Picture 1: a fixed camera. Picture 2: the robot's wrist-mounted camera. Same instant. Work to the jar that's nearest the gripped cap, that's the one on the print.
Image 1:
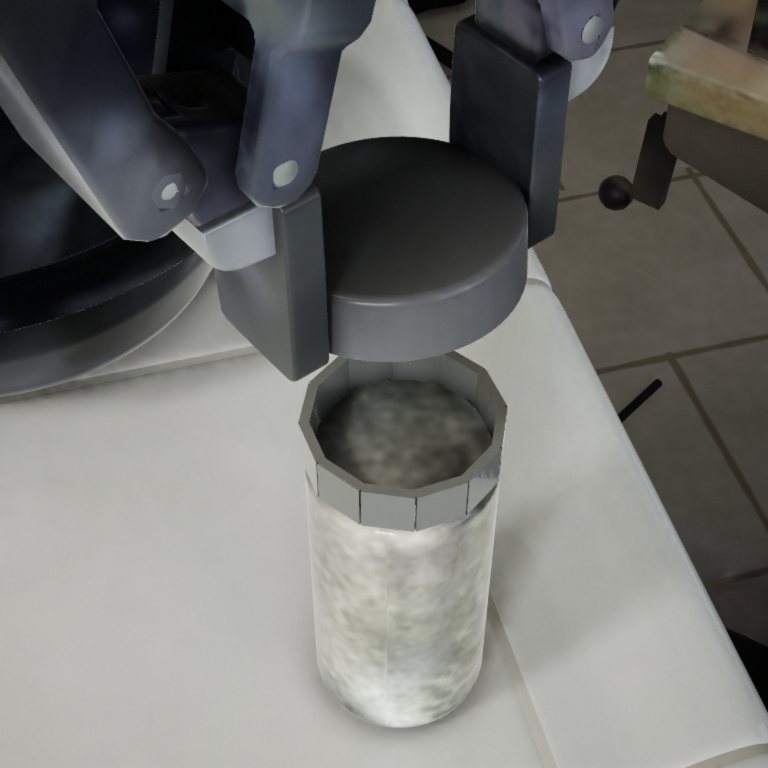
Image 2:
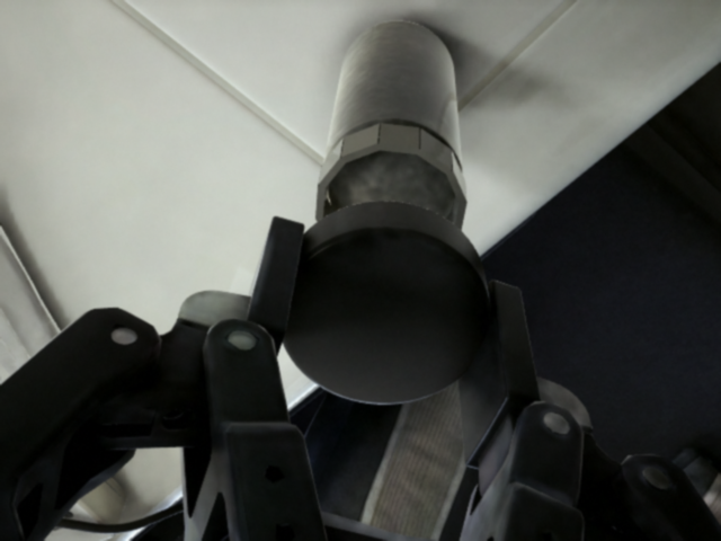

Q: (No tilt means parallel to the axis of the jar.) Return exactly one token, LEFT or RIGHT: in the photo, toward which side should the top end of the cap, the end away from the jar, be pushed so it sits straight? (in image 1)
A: RIGHT

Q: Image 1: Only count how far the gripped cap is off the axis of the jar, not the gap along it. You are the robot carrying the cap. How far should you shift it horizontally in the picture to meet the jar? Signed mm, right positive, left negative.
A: +2 mm

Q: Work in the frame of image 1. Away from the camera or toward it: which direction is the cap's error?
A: Away from the camera.

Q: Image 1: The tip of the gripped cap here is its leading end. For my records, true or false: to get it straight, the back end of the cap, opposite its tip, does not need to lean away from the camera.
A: True
